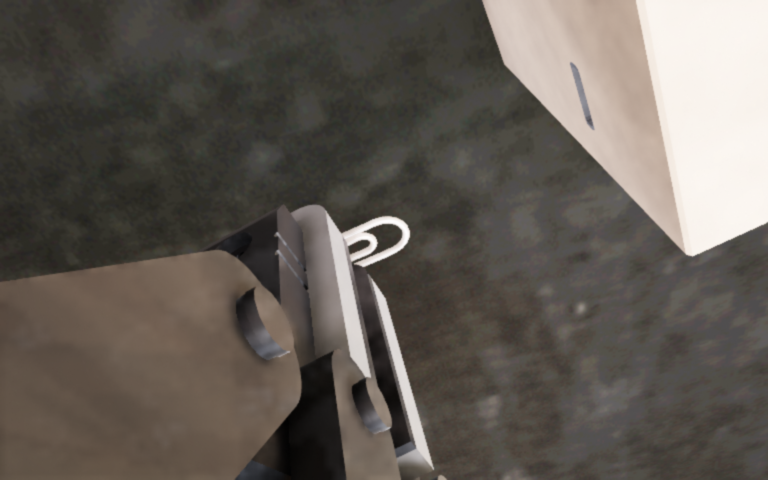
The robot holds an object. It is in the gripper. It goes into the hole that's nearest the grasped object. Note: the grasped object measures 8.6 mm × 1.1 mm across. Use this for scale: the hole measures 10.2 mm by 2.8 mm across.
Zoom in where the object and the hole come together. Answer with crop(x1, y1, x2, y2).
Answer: crop(300, 0, 670, 370)
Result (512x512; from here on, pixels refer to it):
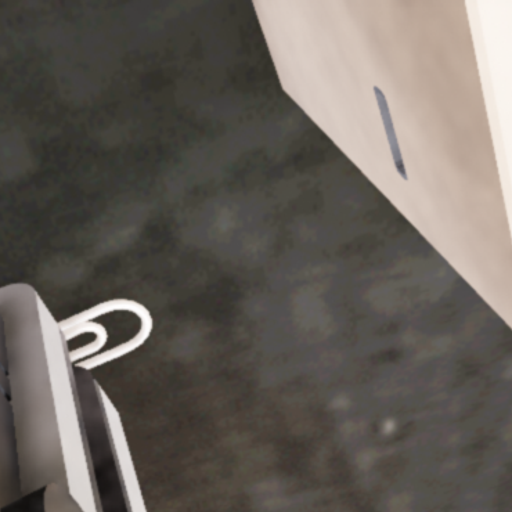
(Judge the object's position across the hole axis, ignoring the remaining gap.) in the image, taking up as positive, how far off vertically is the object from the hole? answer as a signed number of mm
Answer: -6.1 mm
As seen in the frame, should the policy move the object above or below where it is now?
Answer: Above
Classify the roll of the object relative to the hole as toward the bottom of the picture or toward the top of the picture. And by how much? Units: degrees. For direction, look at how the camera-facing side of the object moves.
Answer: Down, 9 degrees
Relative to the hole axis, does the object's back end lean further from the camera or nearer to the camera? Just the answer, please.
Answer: Further
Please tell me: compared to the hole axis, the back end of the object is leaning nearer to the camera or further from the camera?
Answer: Further
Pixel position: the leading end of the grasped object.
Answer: [149, 313]
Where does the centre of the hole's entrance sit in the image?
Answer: [390, 134]
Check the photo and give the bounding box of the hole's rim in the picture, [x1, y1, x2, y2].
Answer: [374, 89, 406, 177]
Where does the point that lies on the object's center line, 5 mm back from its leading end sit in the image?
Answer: [109, 331]
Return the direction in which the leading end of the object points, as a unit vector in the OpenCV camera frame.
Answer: [0.90, -0.40, -0.16]
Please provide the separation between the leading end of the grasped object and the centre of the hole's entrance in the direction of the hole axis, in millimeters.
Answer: 32.1 mm
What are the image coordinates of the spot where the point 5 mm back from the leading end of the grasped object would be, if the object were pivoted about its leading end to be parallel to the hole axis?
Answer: [109, 332]
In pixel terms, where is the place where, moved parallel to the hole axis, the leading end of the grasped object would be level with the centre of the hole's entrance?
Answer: [415, 184]
